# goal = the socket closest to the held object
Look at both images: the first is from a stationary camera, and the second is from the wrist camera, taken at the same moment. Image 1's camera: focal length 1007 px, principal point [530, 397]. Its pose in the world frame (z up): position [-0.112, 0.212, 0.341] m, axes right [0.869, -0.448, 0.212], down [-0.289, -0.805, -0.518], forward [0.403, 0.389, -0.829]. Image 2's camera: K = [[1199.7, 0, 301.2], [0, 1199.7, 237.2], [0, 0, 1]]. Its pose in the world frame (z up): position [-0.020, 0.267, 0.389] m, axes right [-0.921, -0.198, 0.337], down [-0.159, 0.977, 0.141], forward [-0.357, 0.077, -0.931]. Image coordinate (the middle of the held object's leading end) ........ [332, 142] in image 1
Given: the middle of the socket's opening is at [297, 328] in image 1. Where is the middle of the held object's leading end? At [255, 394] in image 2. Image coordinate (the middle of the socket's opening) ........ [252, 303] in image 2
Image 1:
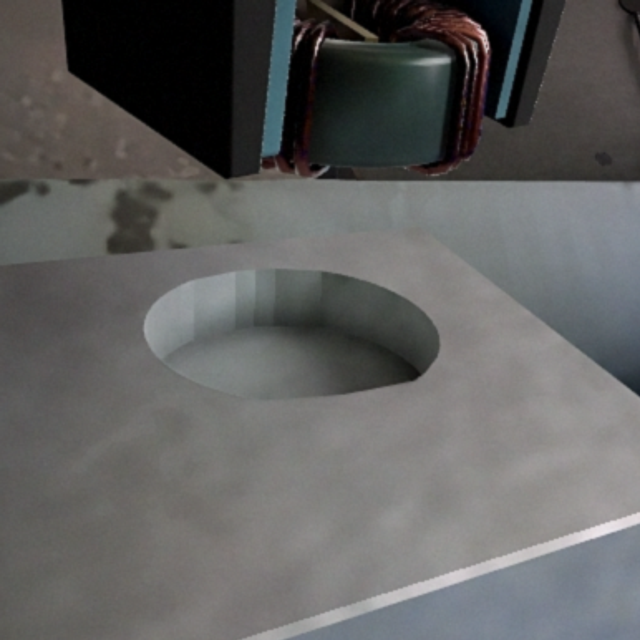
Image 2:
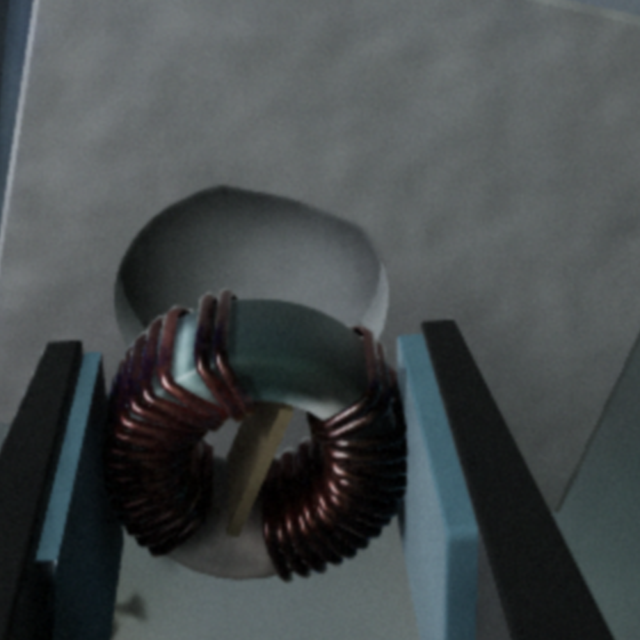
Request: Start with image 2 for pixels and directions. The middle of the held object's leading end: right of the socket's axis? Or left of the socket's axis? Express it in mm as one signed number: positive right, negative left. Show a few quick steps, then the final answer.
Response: Leading end at [255, 394], socket at [252, 303]
Gap along the axis ≈ 29.1 mm
Pushed straight in, it lands at [252, 273]
Its miss has a component of 1.3 px right
Scale that way ≈ 6.66 px/mm
Offset = 1.3 / 6.66 = 0.2 mm
Answer: 0.2
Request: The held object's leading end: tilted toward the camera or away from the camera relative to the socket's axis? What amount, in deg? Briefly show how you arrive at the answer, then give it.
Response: If it were straight, the held object would be seen about 38° from end-on
It's seen about 39° from end-on
Its rear end leans 39 - 38 = 1° away from the camera, so its leading end points toward the camera
Answer: toward, 1 deg
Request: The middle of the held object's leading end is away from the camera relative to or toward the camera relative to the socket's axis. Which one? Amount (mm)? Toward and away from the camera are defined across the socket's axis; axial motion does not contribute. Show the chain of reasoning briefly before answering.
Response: Image 2: leading end at [255, 394], socket at [252, 303]
Image 1: leading end at [332, 142], socket at [297, 328]
Let g be the gap along the axis, d the offset away from image 2's camera, and s the offset to the right in image 2
s ≈ 0.2 mm
In image 2 it looks 11.6 mm out along the axis: 0.55 g + 0.83 d = 11.6
In image 1 it looks 23.8 mm out along the axis: 0.89 g + 0.36 d - 0.29 s = 23.8
Solving: g = 28.9 mm, d = -5.2 mm
Answer: toward, 5.2 mm
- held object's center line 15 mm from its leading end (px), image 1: [338, 20]
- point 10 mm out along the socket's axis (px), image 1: [300, 264]
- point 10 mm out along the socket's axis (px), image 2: [252, 342]
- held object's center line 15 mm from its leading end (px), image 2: [257, 474]
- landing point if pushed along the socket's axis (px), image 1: [320, 343]
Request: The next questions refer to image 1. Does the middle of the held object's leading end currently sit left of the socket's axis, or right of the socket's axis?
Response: right
